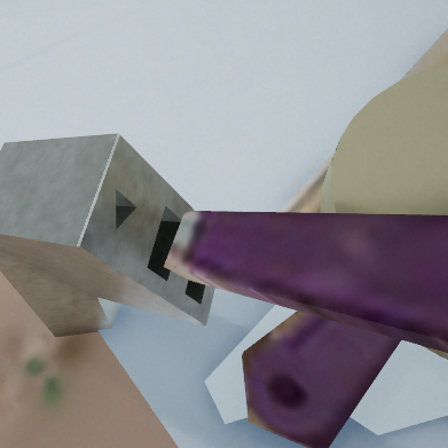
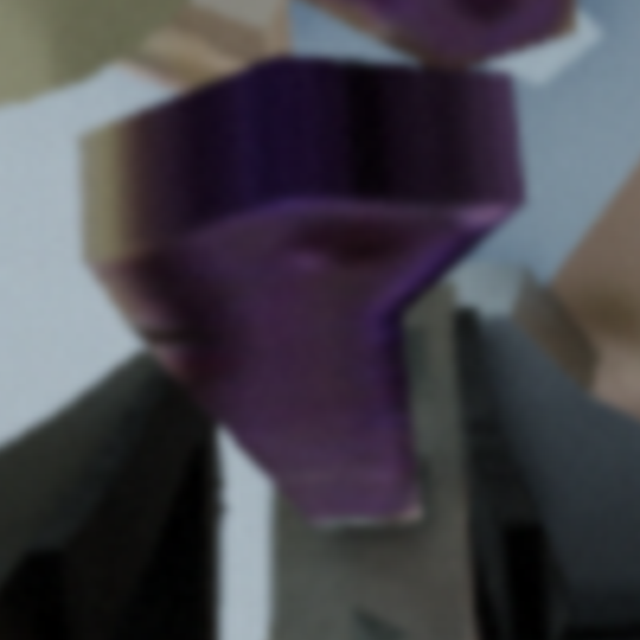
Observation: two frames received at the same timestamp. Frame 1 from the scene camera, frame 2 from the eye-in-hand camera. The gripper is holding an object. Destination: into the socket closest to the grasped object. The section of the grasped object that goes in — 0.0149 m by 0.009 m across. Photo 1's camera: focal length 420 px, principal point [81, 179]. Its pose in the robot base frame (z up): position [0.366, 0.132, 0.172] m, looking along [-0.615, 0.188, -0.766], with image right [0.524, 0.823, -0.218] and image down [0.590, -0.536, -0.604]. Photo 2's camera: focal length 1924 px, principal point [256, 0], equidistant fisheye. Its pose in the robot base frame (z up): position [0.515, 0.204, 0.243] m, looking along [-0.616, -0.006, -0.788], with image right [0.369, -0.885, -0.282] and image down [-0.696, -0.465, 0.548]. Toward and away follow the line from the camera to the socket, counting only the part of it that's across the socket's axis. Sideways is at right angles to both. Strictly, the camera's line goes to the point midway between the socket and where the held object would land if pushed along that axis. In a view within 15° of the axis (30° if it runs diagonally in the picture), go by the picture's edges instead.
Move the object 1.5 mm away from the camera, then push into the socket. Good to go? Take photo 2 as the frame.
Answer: No. Tilt the object's back end 13° away from the camera, pivoting on its leading end. Then make that move, and guide it straight in.
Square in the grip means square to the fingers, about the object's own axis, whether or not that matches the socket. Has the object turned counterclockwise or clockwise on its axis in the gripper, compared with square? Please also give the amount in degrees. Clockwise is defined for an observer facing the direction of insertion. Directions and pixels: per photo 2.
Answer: counterclockwise, 1°
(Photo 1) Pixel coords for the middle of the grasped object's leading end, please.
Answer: [185, 245]
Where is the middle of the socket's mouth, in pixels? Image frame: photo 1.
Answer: [166, 243]
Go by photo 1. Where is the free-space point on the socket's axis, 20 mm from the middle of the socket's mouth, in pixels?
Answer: [248, 254]
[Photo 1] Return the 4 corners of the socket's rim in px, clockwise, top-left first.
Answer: [165, 205], [183, 222], [167, 281], [147, 267]
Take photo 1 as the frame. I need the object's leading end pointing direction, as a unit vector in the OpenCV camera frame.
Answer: [-0.56, 0.01, 0.83]
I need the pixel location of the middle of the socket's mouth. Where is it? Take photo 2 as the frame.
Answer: [370, 495]
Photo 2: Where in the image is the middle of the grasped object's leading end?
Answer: [365, 489]
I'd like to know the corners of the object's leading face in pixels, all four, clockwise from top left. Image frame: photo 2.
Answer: [309, 459], [416, 451], [421, 519], [314, 528]
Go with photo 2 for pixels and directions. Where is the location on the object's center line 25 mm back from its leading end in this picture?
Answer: [349, 453]
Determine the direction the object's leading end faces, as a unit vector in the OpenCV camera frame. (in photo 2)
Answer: [0.13, 0.41, 0.90]
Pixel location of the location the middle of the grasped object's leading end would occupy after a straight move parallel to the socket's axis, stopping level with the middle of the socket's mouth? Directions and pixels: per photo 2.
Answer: [372, 506]
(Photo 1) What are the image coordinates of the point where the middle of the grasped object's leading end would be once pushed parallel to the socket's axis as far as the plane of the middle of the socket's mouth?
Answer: [163, 242]
